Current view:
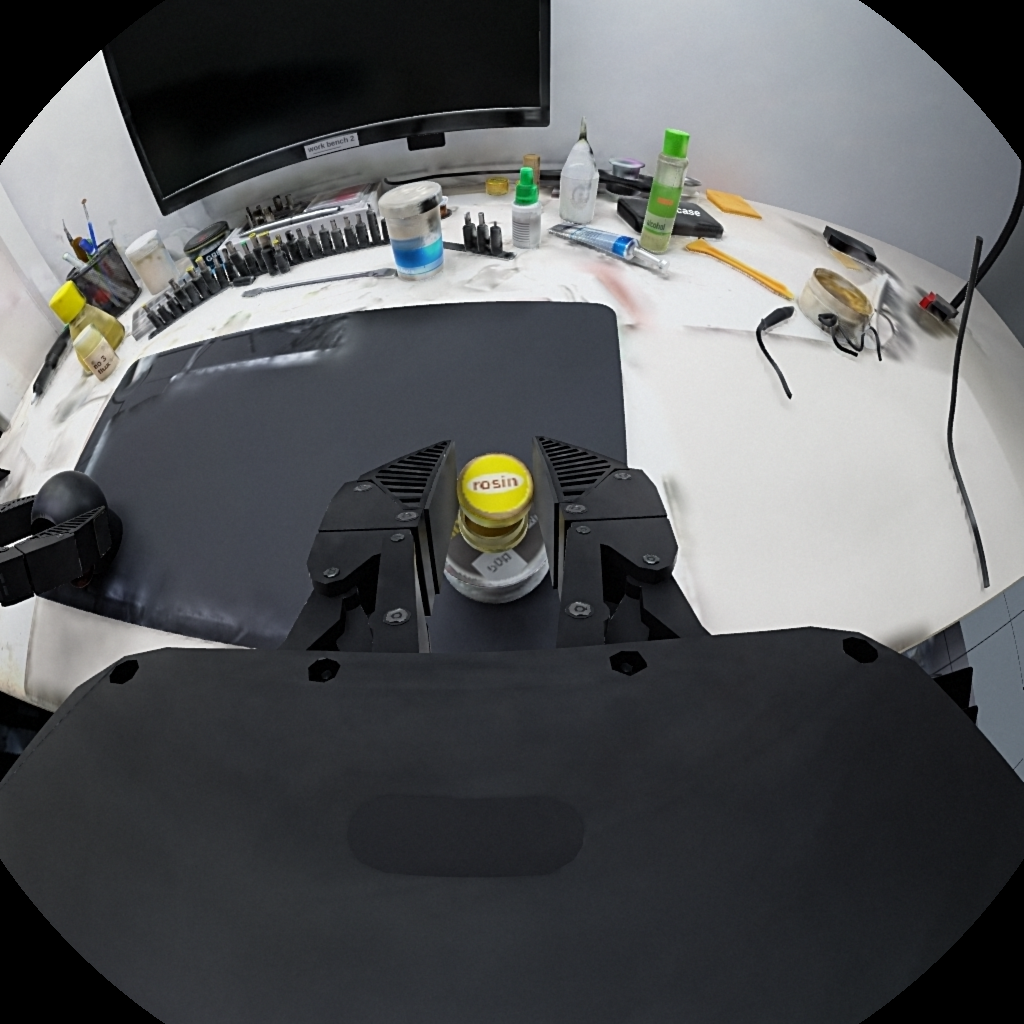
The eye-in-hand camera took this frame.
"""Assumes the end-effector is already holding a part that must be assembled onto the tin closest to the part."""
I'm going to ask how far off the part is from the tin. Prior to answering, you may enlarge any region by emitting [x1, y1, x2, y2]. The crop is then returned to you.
[410, 410, 570, 570]
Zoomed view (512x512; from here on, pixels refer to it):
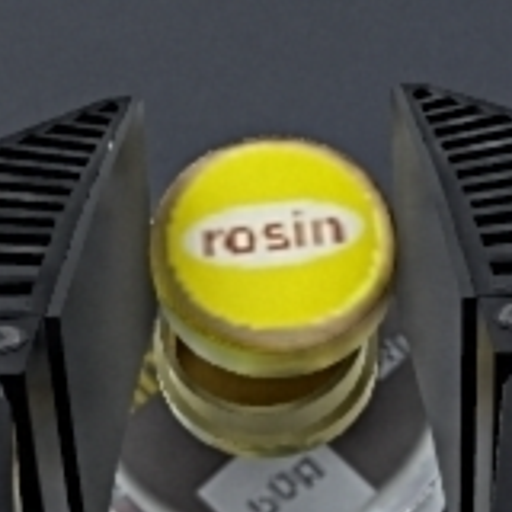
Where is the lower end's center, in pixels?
(275, 267)
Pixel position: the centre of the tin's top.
(262, 319)
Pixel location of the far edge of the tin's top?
(251, 230)
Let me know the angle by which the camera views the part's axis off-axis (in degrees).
29
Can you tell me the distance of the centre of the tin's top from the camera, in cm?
17.6 cm
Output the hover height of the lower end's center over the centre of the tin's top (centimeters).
0.87
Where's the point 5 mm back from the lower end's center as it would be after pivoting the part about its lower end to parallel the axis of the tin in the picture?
(272, 247)
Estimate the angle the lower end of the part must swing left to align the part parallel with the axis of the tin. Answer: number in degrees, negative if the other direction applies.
-1
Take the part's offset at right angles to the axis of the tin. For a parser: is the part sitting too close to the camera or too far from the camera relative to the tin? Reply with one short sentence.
It is too far from the camera.
